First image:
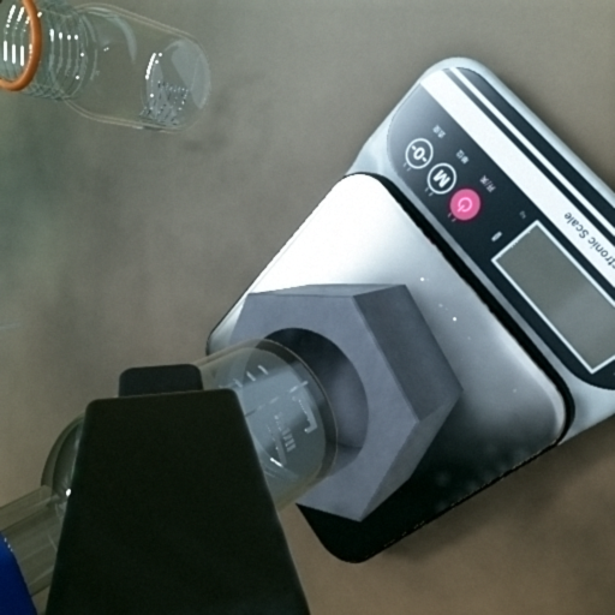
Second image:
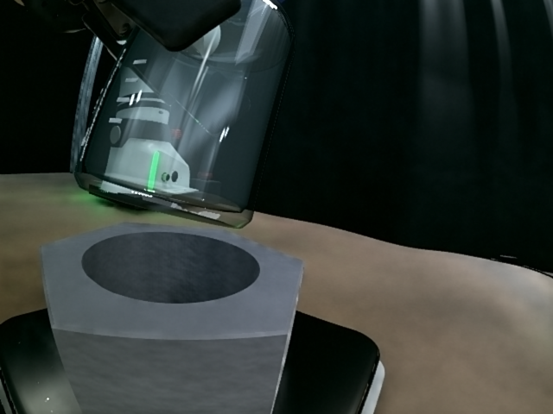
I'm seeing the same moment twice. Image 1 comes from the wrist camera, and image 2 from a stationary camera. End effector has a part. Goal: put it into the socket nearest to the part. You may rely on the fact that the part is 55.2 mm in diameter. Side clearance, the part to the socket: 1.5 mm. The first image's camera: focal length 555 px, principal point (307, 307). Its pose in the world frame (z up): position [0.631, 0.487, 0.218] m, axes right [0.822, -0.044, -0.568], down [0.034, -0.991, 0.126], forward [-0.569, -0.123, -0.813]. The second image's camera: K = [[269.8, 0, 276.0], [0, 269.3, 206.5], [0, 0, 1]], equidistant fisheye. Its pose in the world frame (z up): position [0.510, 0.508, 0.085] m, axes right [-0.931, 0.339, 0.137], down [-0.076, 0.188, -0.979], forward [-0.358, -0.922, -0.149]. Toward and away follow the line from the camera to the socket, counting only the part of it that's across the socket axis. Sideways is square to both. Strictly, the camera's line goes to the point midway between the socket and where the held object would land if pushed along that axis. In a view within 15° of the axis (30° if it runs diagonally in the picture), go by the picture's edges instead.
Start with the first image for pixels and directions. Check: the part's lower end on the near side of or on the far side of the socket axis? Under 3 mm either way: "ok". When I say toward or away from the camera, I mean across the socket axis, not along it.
Near side
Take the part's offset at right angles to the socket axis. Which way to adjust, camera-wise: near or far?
Far.
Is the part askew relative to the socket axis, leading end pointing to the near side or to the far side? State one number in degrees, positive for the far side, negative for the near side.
-13
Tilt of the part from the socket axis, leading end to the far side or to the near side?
Near side
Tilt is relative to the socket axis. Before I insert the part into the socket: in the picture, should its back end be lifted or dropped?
Lifted
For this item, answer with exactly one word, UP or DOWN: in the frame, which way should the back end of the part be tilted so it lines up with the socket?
UP
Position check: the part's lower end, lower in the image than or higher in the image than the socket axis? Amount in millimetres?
Higher, 0.7 mm
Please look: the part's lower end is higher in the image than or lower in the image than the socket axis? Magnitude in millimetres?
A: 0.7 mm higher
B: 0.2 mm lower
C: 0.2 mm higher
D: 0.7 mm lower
A
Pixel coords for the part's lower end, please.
(282, 409)
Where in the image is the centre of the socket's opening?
(300, 403)
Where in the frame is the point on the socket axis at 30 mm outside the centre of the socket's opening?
(248, 427)
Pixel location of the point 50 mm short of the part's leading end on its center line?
(159, 480)
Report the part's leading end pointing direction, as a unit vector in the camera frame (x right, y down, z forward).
[0.68, -0.29, 0.67]
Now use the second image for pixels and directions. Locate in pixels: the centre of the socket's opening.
(170, 257)
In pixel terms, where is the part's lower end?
(160, 208)
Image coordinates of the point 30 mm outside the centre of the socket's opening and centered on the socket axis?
(177, 163)
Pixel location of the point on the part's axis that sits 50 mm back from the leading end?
(207, 61)
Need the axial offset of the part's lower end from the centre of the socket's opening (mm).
16.3 mm
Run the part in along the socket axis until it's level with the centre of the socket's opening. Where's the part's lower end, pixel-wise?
(158, 259)
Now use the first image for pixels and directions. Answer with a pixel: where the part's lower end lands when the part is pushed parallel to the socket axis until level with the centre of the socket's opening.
(309, 397)
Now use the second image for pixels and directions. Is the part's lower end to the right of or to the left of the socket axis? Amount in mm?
Left, 4.1 mm
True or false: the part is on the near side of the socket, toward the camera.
True
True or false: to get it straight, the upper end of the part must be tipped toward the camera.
True
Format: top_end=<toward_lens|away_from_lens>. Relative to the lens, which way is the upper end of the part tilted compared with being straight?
top_end=away_from_lens
